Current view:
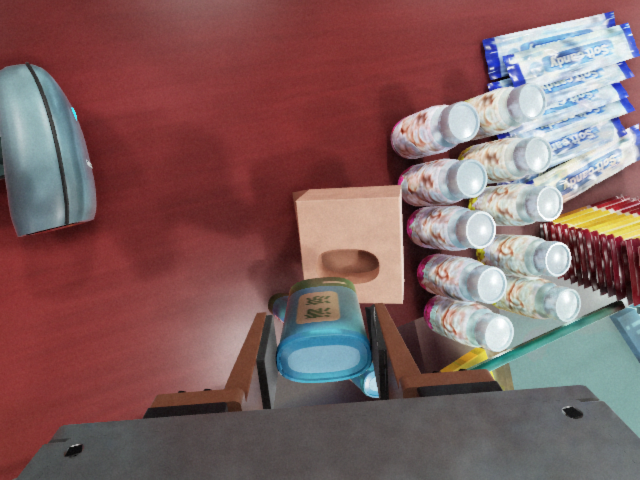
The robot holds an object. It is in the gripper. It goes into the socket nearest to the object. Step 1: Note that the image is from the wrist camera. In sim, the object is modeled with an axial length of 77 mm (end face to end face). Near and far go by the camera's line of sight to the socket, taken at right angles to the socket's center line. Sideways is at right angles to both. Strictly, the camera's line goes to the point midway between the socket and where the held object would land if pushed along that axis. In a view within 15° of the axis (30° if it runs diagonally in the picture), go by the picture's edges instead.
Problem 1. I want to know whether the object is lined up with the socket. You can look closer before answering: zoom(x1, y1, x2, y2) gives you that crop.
zoom(240, 180, 430, 370)
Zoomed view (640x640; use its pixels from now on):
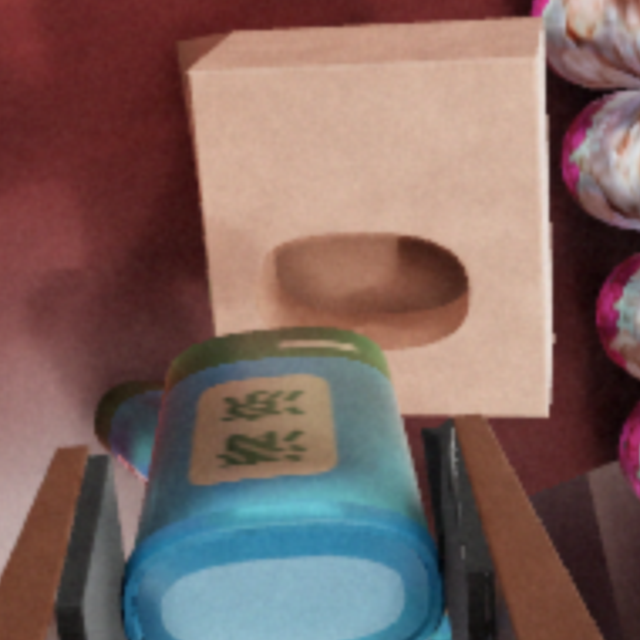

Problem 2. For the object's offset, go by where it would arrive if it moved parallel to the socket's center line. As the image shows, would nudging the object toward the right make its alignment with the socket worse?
No

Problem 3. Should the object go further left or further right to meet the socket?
right

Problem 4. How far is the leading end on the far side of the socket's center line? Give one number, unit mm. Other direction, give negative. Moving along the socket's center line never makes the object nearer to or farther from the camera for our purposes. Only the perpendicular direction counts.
7

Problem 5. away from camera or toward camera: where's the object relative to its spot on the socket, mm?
away from camera, 7 mm

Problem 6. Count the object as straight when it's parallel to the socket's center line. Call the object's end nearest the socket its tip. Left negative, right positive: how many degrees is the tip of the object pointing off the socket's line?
-9°

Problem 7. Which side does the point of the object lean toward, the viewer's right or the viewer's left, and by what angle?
The viewer's left, 9°

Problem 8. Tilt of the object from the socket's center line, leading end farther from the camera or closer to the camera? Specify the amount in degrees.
Farther, 9°

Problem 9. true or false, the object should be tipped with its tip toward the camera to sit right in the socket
true
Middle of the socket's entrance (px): [360, 292]
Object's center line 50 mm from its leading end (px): [280, 509]
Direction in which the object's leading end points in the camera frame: [0.00, -0.23, 0.97]
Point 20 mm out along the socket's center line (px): [344, 331]
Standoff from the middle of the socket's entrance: 38 mm
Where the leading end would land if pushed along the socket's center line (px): [315, 306]
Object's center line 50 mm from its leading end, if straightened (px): [209, 531]
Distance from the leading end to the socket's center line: 10 mm
